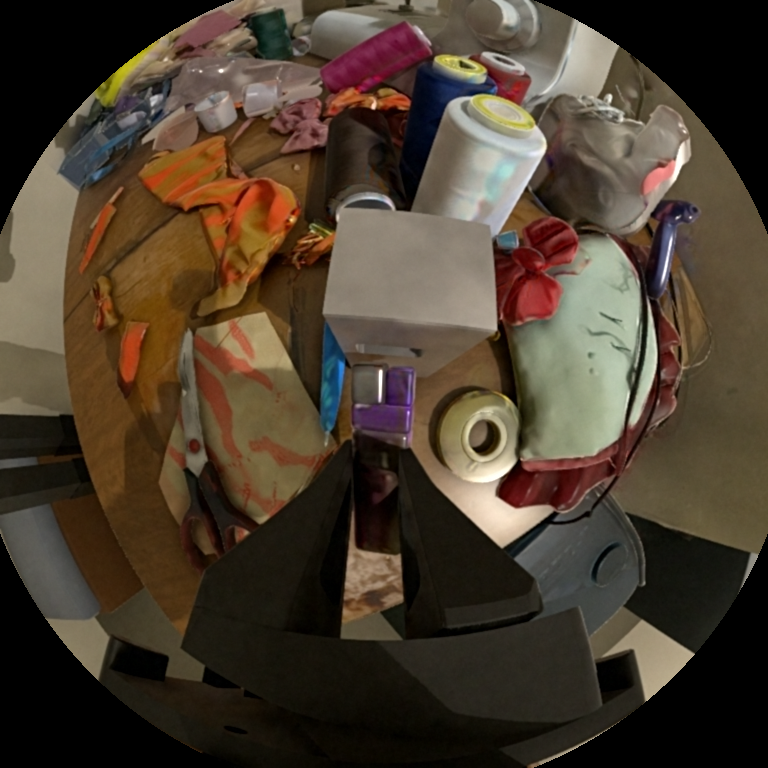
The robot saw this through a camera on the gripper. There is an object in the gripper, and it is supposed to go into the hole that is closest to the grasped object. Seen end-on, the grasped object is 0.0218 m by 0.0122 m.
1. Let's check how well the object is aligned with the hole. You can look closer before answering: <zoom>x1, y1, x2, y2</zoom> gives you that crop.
<zoom>160, 290, 530, 660</zoom>
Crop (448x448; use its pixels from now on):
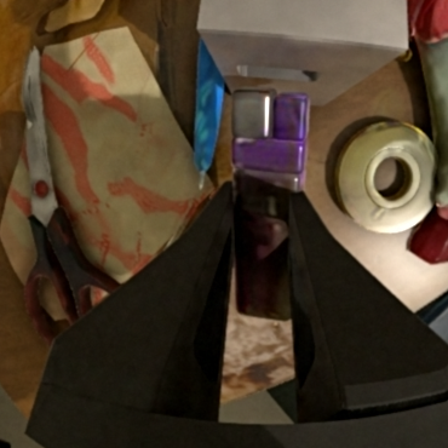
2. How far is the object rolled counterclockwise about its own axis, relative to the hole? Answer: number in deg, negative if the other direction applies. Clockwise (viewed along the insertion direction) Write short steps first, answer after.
Across its leading end, its midline runs from (236, 87) to (306, 90)
Matched to the hole, that would run from (234, 88) to (306, 90)
So it's rolled about 12° counterclockwise
So: 12
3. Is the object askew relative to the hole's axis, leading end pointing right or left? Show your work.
Leading end at (270, 89)
50 mm back along its center line: (266, 240)
If it were straight, that would be at (257, 257)
The difference has a component of 7.7 px right
At about 3.2 px/mm, that's 7.7 / 3.2 = 2.4 mm
Its tail end leans asin(2.4 / 50) = 3° that way, so its leading end points left
So: left
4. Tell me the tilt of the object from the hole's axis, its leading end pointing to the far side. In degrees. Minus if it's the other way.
-15
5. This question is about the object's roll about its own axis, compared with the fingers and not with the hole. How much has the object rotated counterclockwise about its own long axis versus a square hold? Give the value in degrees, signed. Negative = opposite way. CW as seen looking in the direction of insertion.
11
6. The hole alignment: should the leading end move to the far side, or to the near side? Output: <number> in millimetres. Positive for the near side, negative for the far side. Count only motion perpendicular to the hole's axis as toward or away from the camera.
-5.5
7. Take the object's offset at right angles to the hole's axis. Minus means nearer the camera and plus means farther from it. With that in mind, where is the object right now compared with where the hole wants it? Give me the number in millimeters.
-5.5 mm
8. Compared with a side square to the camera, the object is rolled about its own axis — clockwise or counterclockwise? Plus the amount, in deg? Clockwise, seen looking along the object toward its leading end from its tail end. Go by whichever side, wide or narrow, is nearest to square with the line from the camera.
11 degrees counterclockwise
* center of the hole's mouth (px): (278, 74)
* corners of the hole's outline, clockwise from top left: (236, 64), (323, 72), (315, 82), (239, 76)
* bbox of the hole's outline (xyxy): [236, 64, 323, 82]
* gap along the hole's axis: 5.8 mm
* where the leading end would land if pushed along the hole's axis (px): (272, 69)
